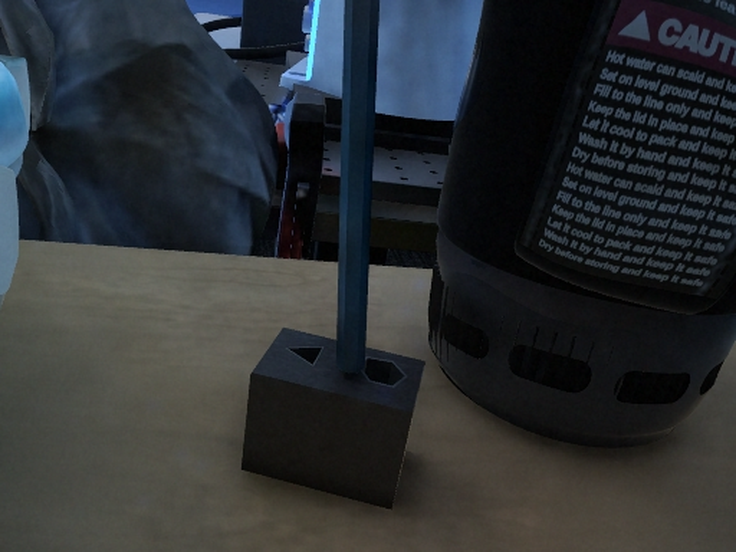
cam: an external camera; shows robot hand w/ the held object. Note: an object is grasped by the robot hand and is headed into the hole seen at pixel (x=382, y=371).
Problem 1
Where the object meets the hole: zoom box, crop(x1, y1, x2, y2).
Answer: crop(260, 240, 450, 430)
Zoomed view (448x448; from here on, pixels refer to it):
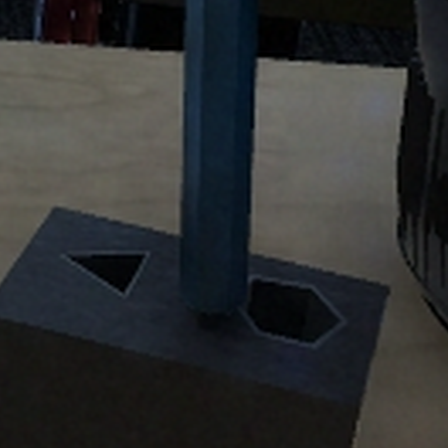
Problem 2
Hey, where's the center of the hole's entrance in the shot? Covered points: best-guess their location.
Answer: x=287, y=309
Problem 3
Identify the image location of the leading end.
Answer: x=212, y=303
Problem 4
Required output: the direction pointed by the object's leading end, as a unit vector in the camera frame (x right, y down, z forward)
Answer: [-0.04, 0.97, 0.25]
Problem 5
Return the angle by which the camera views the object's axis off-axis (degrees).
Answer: 67°
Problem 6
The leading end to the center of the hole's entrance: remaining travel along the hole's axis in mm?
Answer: 1.0 mm
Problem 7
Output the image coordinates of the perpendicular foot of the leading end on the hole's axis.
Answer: x=289, y=301
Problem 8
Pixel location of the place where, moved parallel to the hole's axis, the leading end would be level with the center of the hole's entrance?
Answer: x=211, y=311
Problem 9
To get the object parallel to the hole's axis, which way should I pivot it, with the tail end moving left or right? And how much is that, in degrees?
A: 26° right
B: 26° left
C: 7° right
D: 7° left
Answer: C
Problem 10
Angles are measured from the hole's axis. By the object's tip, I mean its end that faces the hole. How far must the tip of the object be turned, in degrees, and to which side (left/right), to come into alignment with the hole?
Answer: 7 degrees, left
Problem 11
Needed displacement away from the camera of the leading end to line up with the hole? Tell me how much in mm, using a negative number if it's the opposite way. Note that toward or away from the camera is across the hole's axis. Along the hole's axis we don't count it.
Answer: 3.0
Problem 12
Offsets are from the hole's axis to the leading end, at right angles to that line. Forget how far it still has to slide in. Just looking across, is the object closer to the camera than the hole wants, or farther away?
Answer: closer
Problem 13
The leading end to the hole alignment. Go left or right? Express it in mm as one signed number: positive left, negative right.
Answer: -7.8
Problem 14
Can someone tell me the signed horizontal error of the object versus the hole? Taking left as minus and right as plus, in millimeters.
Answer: -7.8 mm
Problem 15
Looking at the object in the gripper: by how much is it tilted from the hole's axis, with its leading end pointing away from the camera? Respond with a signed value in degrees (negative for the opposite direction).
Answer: -9
